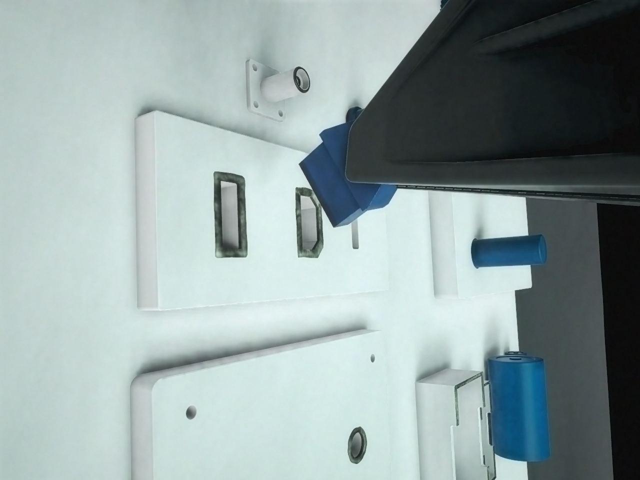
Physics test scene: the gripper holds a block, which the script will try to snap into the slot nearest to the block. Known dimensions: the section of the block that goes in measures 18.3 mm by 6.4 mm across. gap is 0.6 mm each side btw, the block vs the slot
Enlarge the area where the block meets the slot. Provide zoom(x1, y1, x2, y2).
zoom(180, 90, 360, 270)
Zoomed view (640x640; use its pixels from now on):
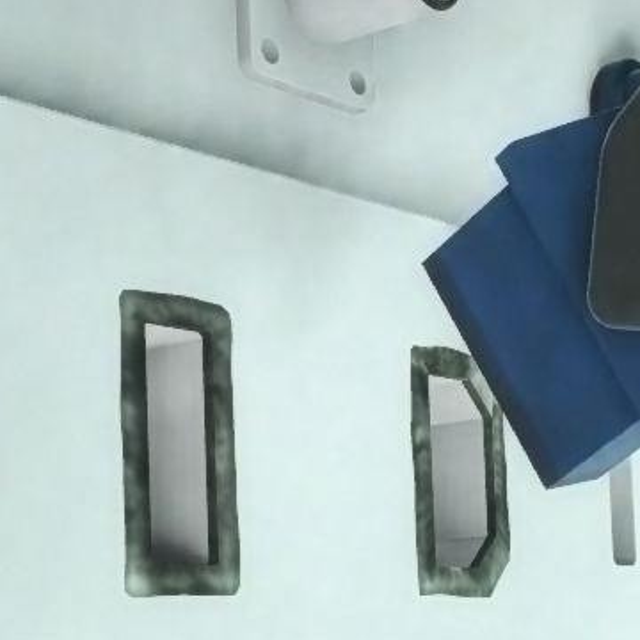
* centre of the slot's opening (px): (182,444)
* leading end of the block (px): (510,371)
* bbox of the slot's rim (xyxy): [144, 318, 219, 566]
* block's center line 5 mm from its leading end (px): (558,331)
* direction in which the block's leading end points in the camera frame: [-0.65, 0.49, 0.58]
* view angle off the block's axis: 58 degrees
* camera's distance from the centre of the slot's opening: 14.7 cm
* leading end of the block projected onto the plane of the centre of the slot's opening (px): (177,424)
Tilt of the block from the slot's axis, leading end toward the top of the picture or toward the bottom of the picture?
down
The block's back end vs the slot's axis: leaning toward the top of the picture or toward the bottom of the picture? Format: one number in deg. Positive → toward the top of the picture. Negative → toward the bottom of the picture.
25
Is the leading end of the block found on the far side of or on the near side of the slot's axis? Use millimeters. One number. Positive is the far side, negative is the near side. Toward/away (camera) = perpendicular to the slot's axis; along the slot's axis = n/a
-0.2
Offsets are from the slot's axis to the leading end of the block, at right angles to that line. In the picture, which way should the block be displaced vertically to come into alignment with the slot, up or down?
Down
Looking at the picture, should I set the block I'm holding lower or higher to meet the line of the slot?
lower
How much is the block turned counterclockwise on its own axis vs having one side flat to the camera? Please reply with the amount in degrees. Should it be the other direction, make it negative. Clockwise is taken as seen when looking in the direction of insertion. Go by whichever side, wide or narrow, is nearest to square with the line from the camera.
-19
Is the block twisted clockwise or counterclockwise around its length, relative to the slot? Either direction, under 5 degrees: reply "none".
counterclockwise
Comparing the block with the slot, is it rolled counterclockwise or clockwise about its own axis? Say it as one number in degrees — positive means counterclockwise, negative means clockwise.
10
